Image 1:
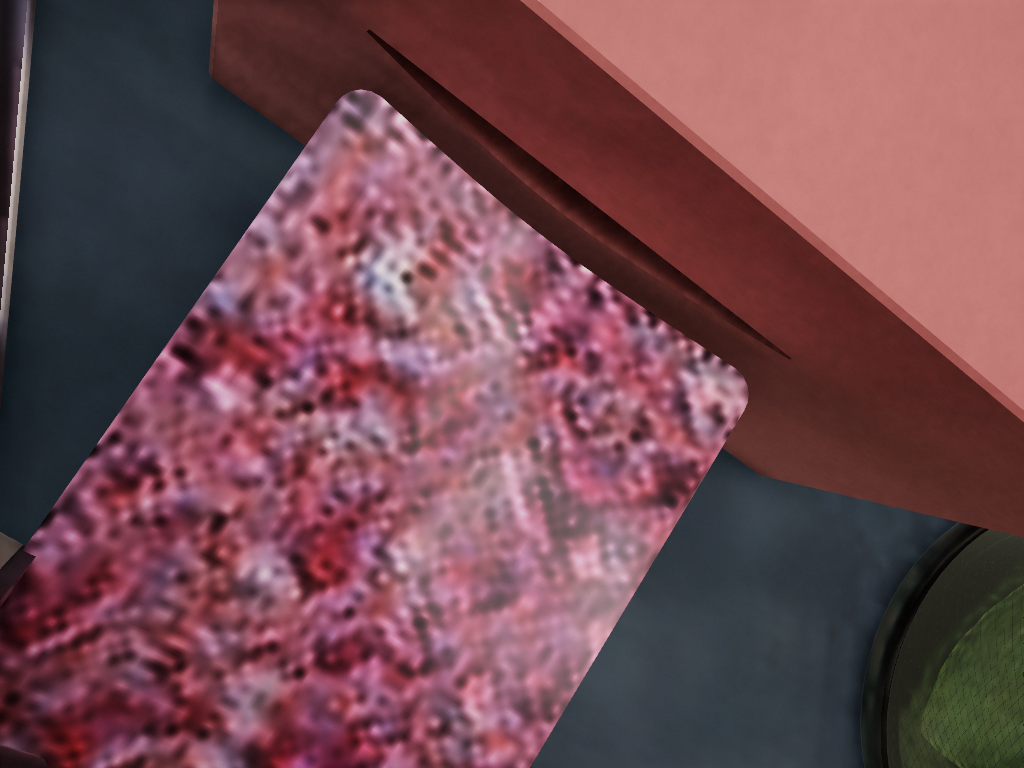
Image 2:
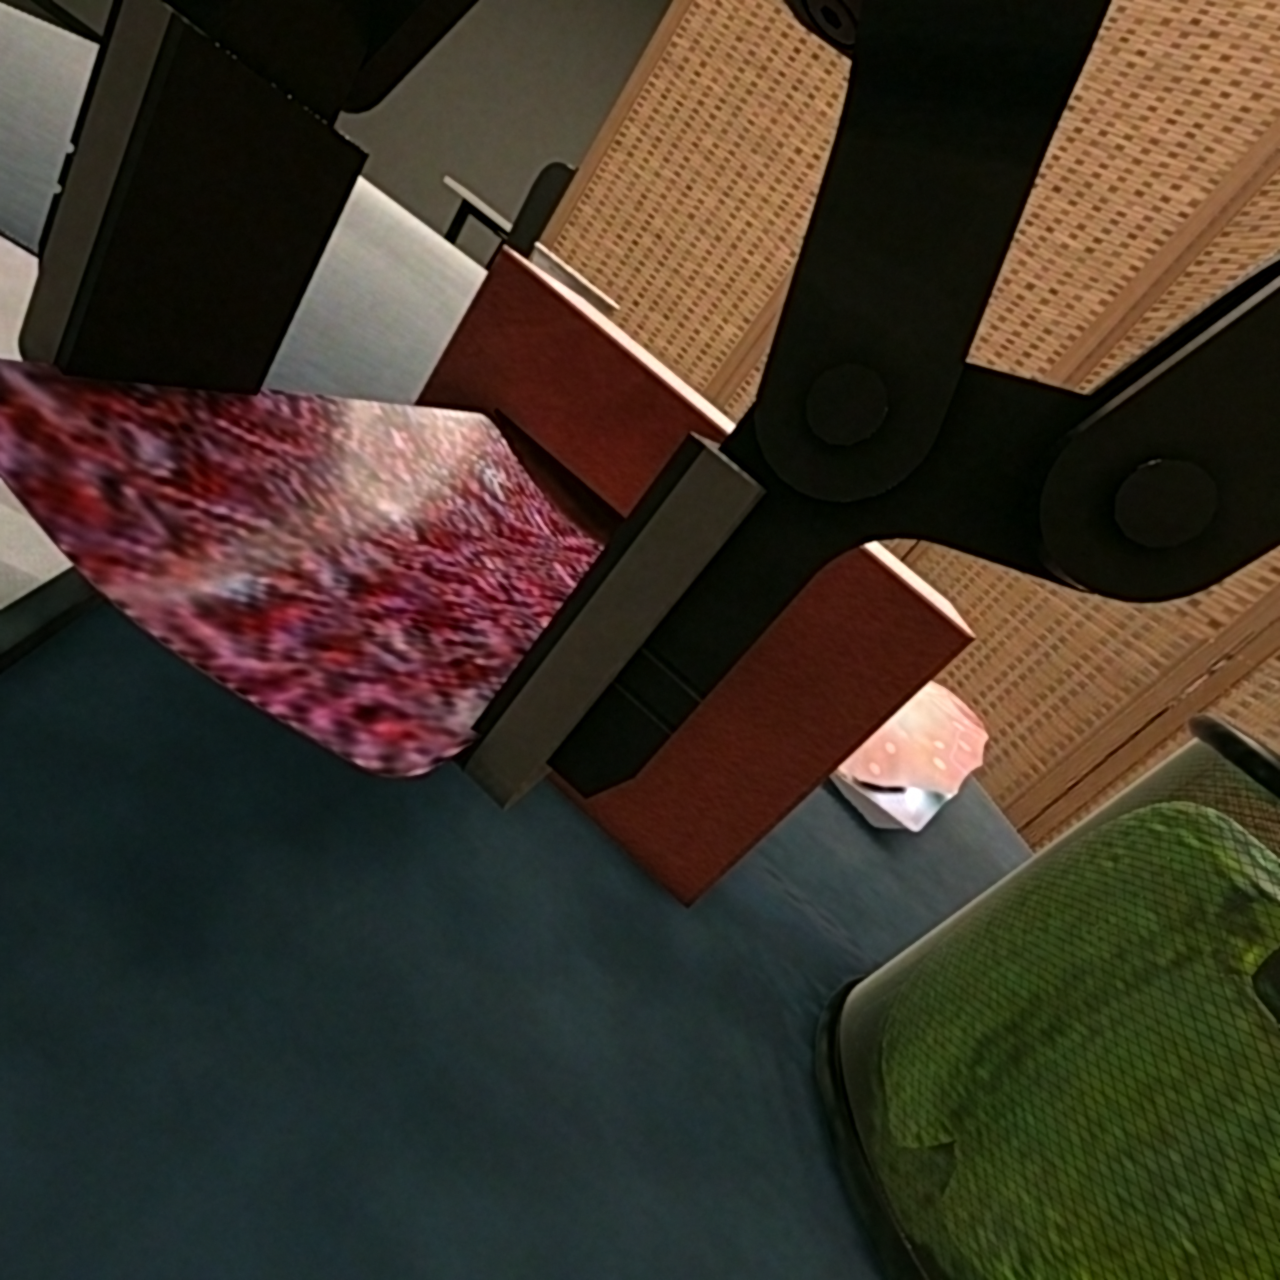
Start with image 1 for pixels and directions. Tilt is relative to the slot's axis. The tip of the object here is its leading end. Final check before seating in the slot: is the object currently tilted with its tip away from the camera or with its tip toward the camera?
It is tilted with its tip 2° toward the camera.
